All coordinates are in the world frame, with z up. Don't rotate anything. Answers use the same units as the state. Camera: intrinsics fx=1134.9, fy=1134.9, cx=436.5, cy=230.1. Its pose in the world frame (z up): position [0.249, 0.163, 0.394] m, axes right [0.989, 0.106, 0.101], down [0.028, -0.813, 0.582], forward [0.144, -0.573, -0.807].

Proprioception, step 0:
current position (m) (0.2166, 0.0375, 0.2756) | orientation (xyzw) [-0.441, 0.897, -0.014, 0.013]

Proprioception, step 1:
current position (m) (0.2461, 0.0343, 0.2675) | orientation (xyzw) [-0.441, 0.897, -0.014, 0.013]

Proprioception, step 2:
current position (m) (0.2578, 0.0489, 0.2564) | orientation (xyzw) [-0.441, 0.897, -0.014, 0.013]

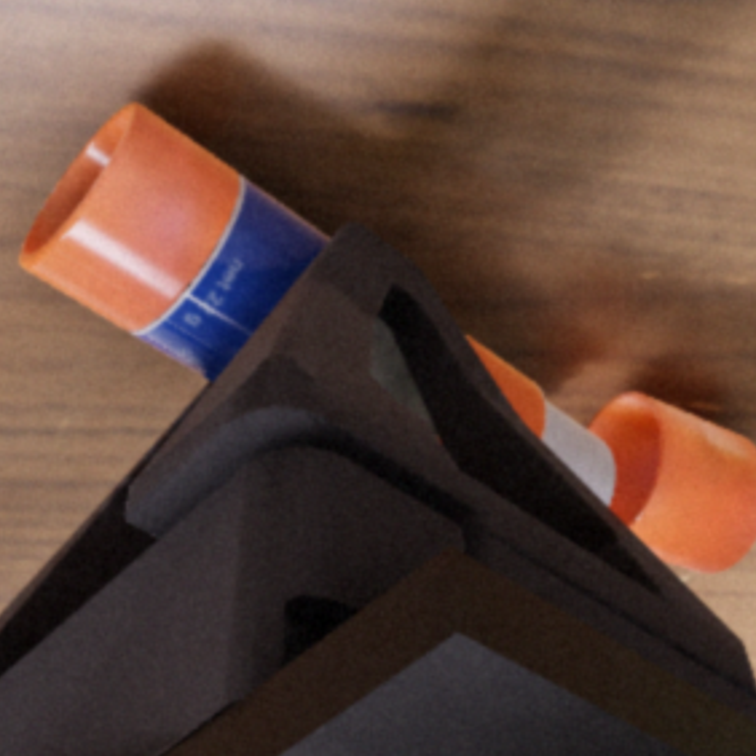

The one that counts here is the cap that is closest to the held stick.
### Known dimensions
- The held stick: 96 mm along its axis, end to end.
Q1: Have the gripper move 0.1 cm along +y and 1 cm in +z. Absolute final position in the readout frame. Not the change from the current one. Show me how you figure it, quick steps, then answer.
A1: Now at (0.2578, 0.0489, 0.2564)
Move by (0.0000, 0.0010, 0.0100)
x: 0.2578 + 0.0000 = 0.2578
y: 0.0489 + 0.0010 = 0.0499
z: 0.2564 + 0.0100 = 0.2664
Final answer: (0.2578, 0.0499, 0.2664)
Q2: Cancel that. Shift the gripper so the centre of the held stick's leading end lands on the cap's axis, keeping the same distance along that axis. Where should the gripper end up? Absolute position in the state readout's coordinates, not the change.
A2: (0.2594, 0.0522, 0.2473)
